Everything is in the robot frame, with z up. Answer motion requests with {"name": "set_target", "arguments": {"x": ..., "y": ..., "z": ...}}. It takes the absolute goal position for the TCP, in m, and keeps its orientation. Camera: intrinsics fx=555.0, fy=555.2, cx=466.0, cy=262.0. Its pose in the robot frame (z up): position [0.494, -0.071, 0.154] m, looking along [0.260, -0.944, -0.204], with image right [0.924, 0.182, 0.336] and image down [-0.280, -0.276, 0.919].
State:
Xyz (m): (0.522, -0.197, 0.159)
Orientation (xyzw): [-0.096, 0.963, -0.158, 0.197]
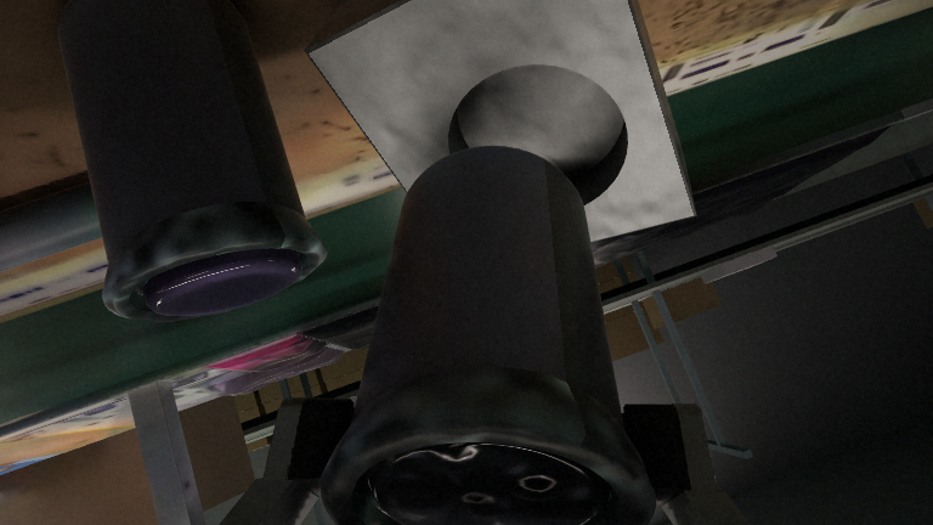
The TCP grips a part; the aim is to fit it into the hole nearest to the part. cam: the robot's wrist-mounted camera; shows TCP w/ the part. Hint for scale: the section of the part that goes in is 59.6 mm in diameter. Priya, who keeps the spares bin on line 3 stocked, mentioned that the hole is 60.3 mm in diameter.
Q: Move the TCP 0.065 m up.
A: {"name": "set_target", "arguments": {"x": 0.522, "y": -0.197, "z": 0.224}}
